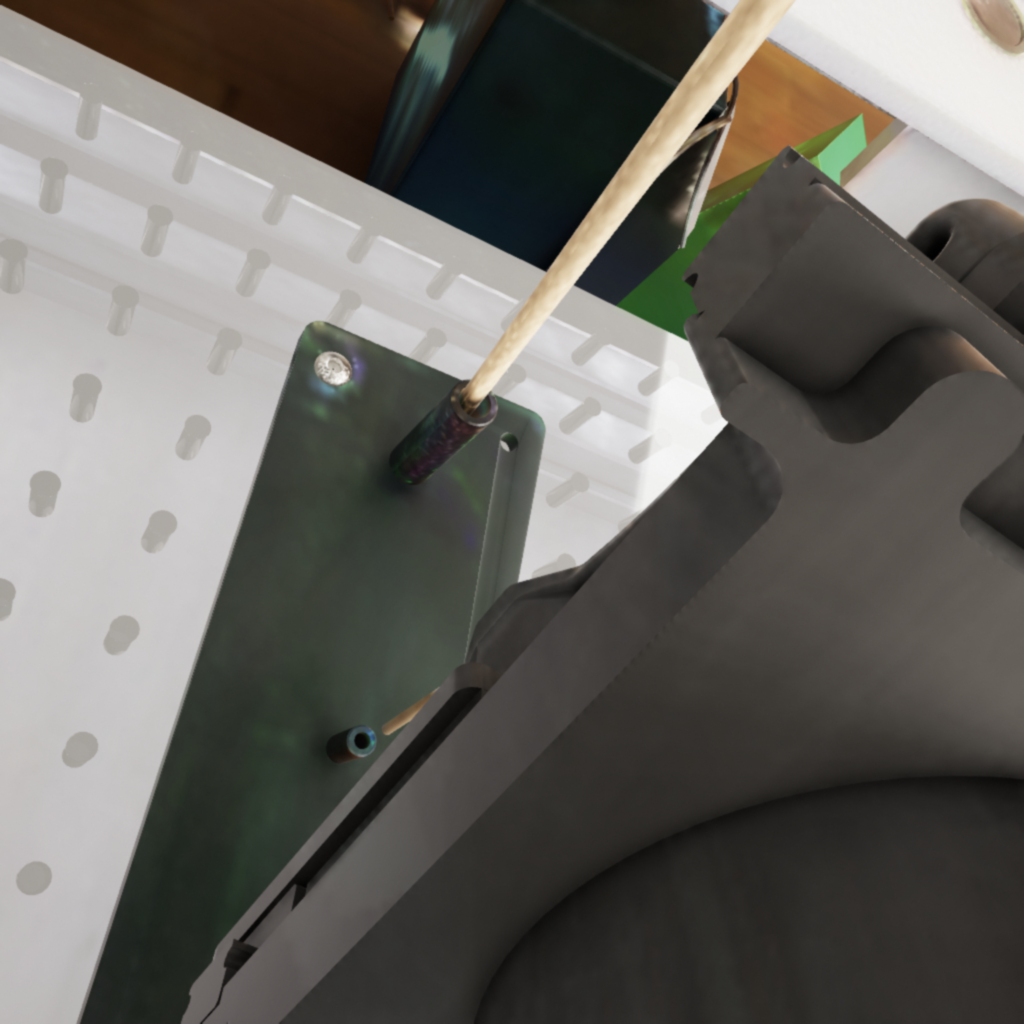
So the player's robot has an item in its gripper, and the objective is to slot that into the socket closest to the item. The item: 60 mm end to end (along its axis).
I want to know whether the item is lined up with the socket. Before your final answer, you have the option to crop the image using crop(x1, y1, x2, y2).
crop(340, 690, 440, 790)
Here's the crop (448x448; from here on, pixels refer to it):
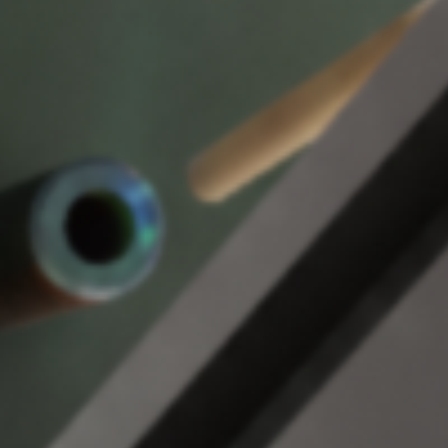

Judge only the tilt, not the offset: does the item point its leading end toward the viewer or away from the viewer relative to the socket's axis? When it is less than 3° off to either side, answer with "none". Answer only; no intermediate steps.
toward

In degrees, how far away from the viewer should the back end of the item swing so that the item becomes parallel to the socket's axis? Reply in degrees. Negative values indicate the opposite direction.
-9

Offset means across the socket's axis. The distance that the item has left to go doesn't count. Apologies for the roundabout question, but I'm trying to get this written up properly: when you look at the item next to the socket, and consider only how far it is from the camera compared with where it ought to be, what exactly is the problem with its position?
It's too far from the camera

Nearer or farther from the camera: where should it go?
nearer

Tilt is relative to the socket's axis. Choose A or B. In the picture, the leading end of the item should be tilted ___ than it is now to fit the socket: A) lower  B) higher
B

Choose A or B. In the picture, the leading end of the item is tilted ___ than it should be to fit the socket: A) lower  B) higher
A
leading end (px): [206, 178]
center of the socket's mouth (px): [99, 227]
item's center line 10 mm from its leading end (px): [306, 112]
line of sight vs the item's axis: 31°
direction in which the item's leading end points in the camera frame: [-0.53, 0.45, 0.71]
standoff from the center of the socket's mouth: 3 mm
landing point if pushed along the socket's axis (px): [187, 185]
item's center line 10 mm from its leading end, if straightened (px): [285, 150]
